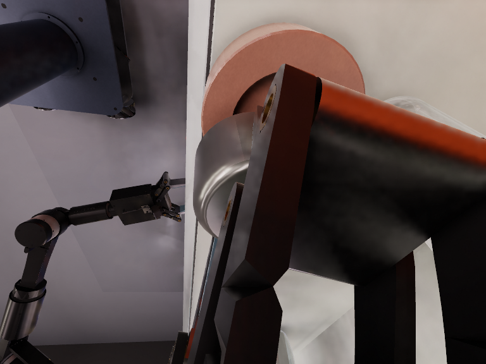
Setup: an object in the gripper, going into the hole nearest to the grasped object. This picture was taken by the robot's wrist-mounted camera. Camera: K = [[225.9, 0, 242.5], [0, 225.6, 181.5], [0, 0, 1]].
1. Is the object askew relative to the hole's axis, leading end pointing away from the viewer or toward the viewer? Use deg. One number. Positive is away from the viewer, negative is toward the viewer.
-1.3
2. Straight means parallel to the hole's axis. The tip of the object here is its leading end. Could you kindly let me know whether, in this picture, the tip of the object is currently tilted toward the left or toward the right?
The tip is tilted toward the left.
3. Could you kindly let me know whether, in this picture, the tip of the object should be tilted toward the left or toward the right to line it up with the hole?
The tip should be tilted toward the right.
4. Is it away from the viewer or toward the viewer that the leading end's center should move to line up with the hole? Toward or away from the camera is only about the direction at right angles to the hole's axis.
Toward
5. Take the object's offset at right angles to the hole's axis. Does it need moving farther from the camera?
No.
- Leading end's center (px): (249, 162)
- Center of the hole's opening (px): (282, 126)
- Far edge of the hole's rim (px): (291, 165)
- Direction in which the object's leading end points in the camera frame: [-0.13, -0.65, 0.75]
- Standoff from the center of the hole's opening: 16.8 mm
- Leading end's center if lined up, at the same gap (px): (289, 139)
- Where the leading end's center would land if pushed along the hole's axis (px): (246, 147)
